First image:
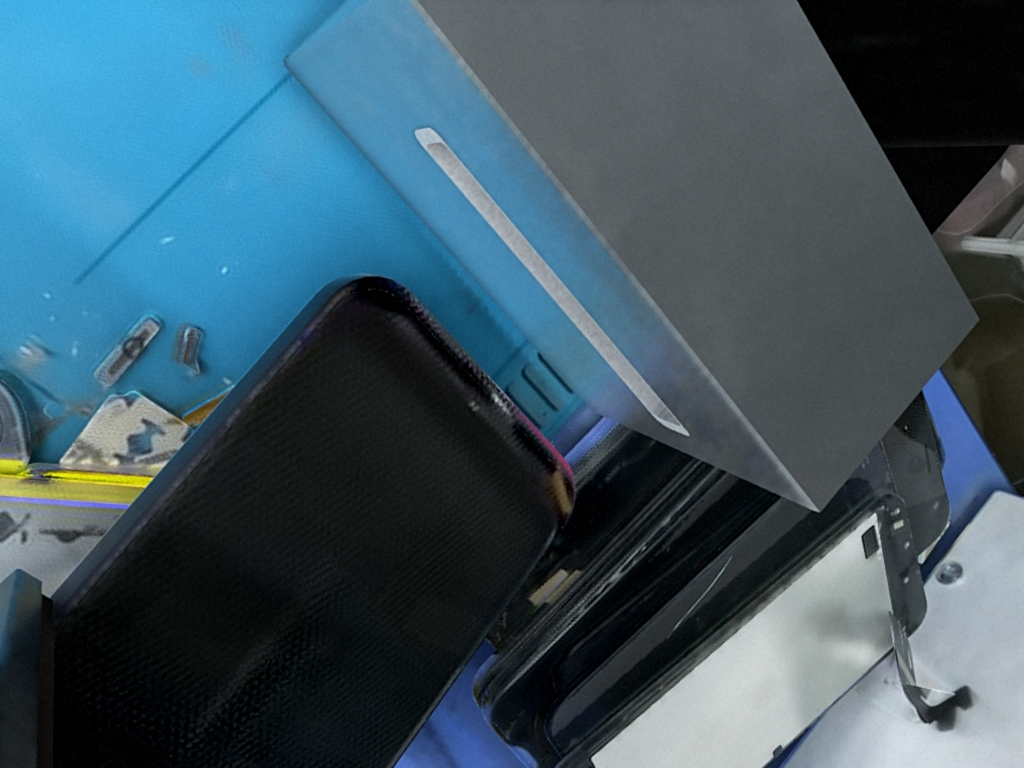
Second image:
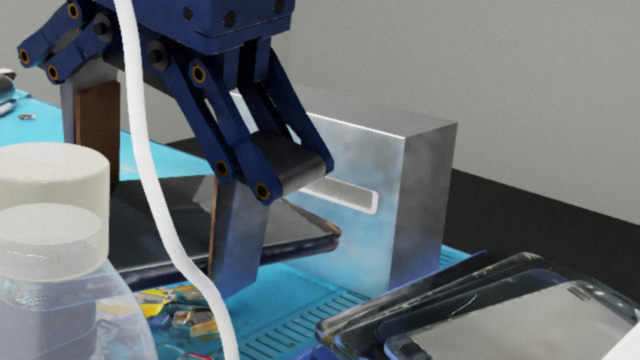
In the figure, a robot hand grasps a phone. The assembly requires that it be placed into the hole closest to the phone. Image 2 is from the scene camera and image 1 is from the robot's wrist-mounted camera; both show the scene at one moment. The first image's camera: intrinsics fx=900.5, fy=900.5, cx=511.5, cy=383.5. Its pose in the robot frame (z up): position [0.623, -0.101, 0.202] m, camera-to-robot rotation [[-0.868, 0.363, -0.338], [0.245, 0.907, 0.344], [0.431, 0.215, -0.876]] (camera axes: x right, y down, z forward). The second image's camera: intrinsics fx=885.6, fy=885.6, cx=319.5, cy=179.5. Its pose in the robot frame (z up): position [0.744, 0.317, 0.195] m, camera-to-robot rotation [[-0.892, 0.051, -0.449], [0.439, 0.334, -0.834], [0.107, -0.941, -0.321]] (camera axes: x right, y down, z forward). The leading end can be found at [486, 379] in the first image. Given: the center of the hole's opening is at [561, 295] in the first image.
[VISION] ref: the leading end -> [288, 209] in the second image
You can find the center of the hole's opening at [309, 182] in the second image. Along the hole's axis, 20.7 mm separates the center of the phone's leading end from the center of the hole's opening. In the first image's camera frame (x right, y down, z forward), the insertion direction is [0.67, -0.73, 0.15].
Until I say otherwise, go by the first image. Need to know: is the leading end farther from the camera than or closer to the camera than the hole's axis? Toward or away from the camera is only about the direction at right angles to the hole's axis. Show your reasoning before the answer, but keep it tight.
The first image: leading end at [486, 379], hole at [561, 295]
The second image: leading end at [288, 209], hole at [309, 182]
Let g be the gap along the axis, d the offset away from the first image's camera, and s the offset to the right in the first image
s ≈ 0.5 mm
In the first image it looks 22.4 mm out along the axis: 0.97 g + 0.26 d = 22.4
In the second image it looks 9.3 mm across the axis (down is positive): 1.0 d + 0.07 s = 9.3
Solving: g = 20.6 mm, d = 9.3 mm
Answer: Farther
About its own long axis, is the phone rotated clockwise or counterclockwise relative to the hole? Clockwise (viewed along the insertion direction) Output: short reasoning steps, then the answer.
Across its leading end, its midline runs from [388, 271] to [566, 469]
Matched to the hole, that would run from [377, 270] to [579, 473]
So it's rolled about 8° clockwise
Answer: Clockwise
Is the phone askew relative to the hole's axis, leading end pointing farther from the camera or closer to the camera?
Farther
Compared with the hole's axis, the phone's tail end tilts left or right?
Right
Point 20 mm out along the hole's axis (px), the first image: [491, 370]
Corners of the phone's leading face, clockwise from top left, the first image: [376, 269], [400, 273], [580, 474], [553, 464]
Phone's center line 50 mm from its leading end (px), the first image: [324, 586]
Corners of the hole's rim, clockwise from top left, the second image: [253, 155], [373, 191], [370, 213], [252, 174]
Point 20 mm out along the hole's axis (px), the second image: [284, 191]
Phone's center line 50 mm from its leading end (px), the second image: [220, 218]
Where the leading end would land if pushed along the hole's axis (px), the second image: [315, 200]
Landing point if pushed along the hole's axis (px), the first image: [554, 305]
